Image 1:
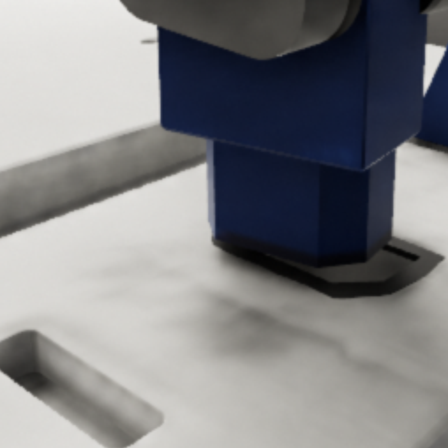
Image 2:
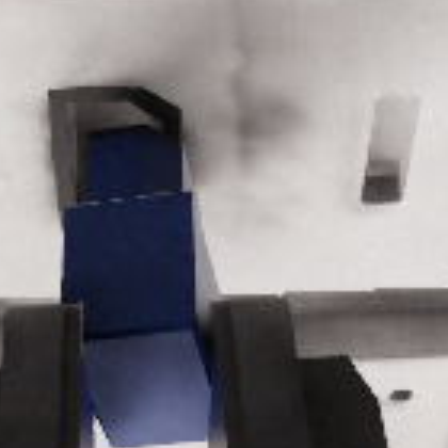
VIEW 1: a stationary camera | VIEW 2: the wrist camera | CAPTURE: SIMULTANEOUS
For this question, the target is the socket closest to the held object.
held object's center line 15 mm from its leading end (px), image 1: [291, 83]
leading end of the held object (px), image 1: [289, 235]
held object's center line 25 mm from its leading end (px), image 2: [150, 388]
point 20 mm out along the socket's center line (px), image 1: [321, 48]
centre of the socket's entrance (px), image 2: [117, 162]
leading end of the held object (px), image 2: [149, 180]
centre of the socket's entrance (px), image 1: [316, 244]
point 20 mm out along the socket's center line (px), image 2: [116, 320]
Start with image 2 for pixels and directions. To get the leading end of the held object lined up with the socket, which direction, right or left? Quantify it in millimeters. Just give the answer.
left, 3.3 mm
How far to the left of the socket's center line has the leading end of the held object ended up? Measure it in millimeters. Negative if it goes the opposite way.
-3.3
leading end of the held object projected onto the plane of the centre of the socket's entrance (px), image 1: [289, 254]
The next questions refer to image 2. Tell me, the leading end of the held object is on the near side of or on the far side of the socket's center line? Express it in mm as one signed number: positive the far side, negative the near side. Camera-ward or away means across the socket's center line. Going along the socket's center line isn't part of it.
0.6
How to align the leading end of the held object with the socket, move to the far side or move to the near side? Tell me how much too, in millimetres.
near side, 0.6 mm
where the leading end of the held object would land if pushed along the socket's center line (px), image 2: [148, 165]
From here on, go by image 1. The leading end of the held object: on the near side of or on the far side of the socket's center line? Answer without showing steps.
near side
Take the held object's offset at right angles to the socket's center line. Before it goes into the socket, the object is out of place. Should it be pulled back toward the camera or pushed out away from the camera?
Pushed out
